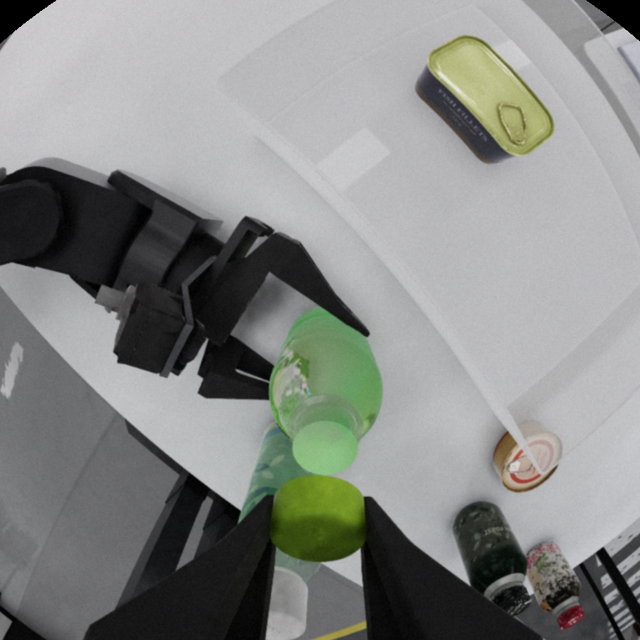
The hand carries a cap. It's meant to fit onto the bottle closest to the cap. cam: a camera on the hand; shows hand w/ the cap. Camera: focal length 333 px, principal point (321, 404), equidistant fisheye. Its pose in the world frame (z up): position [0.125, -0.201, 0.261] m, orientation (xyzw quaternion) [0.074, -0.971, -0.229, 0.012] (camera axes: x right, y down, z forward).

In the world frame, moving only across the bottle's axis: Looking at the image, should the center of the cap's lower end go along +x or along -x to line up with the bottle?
-x

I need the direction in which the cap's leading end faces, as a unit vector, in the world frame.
[0.01, -0.14, -0.99]

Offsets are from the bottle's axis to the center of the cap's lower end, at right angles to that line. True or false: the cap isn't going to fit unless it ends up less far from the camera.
True

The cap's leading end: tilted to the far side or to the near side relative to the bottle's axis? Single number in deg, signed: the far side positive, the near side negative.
-8

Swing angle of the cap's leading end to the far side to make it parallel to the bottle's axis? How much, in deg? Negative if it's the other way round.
8

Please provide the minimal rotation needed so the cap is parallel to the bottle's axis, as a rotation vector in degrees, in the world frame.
[8, 0, 0]
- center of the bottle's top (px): (325, 449)
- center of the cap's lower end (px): (318, 506)
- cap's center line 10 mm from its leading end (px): (318, 531)
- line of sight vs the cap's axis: 52 degrees

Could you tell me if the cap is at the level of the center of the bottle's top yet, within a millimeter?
no
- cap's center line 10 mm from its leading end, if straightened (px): (318, 528)
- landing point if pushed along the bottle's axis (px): (320, 458)
